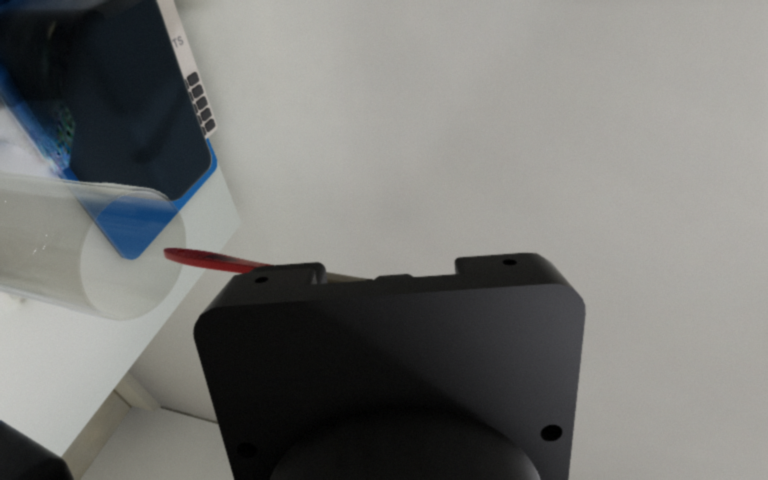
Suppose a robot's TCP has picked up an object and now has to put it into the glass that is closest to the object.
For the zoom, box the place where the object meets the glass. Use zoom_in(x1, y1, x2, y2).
zoom_in(0, 140, 260, 400)
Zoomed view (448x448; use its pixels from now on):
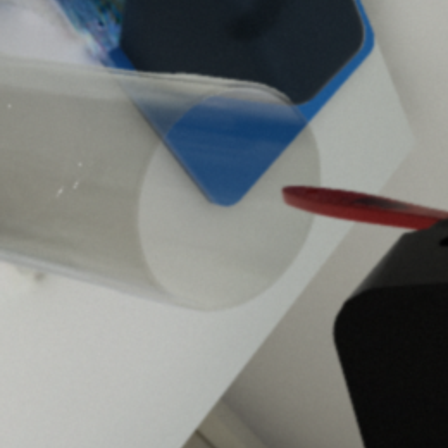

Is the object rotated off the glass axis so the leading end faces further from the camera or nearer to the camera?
Further

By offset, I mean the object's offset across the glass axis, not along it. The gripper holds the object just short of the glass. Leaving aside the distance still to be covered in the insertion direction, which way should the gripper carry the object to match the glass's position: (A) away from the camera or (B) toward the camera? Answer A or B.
A

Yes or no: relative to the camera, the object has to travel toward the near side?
No

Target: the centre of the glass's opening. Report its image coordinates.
[241, 197]

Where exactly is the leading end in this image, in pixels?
[284, 193]

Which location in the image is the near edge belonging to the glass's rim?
[144, 180]

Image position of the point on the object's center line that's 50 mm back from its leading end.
[391, 212]

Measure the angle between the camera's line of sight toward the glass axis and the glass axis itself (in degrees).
48°

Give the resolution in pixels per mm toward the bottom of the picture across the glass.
2.8

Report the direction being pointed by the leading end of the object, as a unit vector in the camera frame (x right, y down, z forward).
[-0.88, -0.10, 0.46]

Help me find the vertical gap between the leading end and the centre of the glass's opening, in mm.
27.7 mm

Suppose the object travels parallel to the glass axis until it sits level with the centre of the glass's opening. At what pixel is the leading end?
[216, 181]

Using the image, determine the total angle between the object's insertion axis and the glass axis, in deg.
14°
